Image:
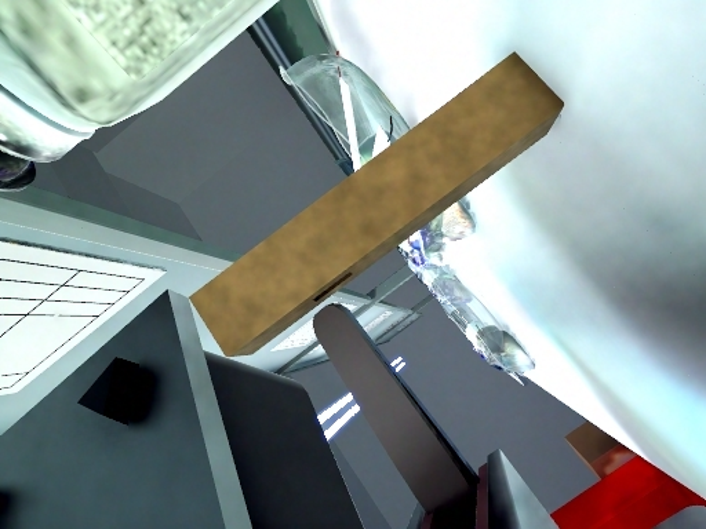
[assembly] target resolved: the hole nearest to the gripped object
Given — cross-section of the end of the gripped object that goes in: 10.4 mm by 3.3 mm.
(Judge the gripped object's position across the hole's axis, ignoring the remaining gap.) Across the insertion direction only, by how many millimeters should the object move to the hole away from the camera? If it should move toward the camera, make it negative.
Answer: +2.9 mm
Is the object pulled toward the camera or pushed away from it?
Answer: pulled
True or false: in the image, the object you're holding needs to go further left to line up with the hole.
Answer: False
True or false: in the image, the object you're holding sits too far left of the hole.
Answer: True
